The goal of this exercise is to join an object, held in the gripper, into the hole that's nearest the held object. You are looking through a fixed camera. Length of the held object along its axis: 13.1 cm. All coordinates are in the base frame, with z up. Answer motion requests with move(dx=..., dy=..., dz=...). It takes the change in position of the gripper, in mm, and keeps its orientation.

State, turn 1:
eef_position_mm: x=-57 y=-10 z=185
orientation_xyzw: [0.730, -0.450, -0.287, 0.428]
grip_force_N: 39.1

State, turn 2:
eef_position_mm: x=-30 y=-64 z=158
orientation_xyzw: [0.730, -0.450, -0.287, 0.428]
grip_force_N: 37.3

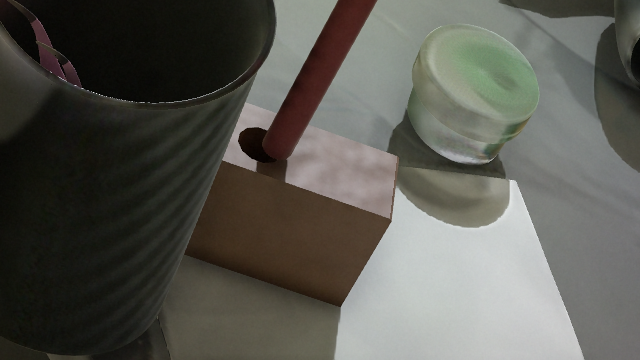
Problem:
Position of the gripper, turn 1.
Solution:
x=-57 y=-10 z=185
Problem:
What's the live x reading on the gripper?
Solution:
-30
